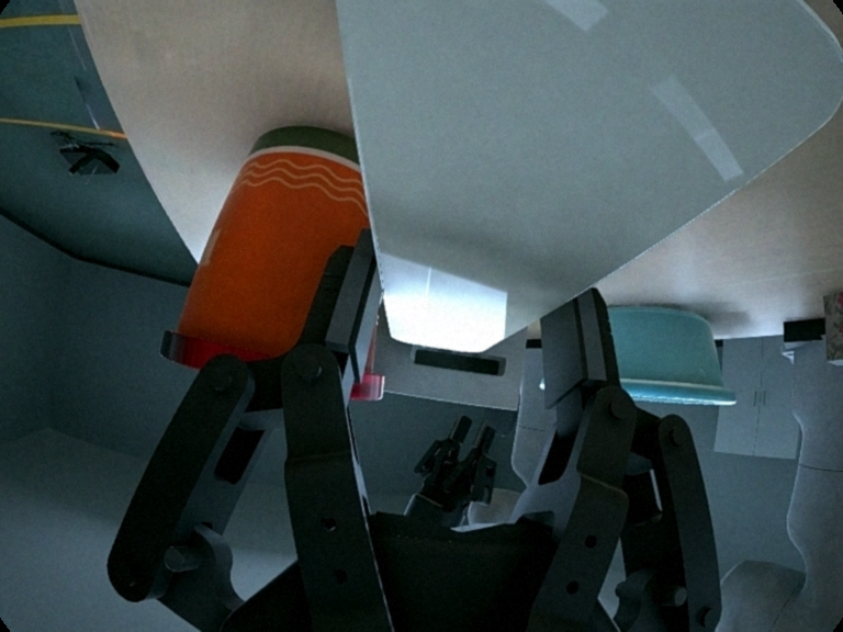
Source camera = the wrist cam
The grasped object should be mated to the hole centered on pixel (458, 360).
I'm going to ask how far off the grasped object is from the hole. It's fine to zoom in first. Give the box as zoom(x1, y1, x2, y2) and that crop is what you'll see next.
zoom(280, 120, 570, 410)
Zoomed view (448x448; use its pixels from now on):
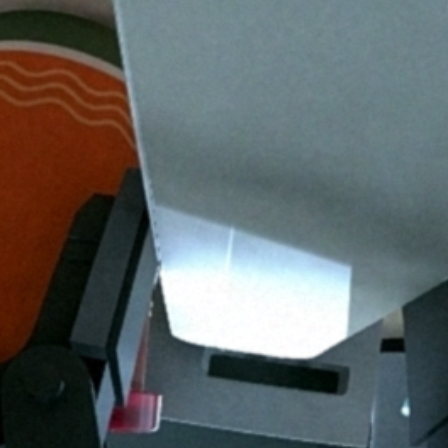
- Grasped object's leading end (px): (242, 341)
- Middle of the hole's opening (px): (275, 371)
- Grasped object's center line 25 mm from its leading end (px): (250, 329)
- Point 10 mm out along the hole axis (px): (276, 369)
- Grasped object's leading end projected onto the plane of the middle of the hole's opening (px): (243, 342)
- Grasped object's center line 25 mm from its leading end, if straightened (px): (240, 331)
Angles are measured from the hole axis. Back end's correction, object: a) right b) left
b
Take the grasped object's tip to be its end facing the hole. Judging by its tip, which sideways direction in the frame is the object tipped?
Left
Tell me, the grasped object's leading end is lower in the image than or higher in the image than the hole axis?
Higher
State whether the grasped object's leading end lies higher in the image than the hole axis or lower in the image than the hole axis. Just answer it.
Higher
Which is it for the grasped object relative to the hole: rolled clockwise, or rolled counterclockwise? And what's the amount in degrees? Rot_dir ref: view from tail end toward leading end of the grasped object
1° counterclockwise
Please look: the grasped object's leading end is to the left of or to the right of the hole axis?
Left
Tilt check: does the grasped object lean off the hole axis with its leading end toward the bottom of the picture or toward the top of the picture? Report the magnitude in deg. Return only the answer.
2° down
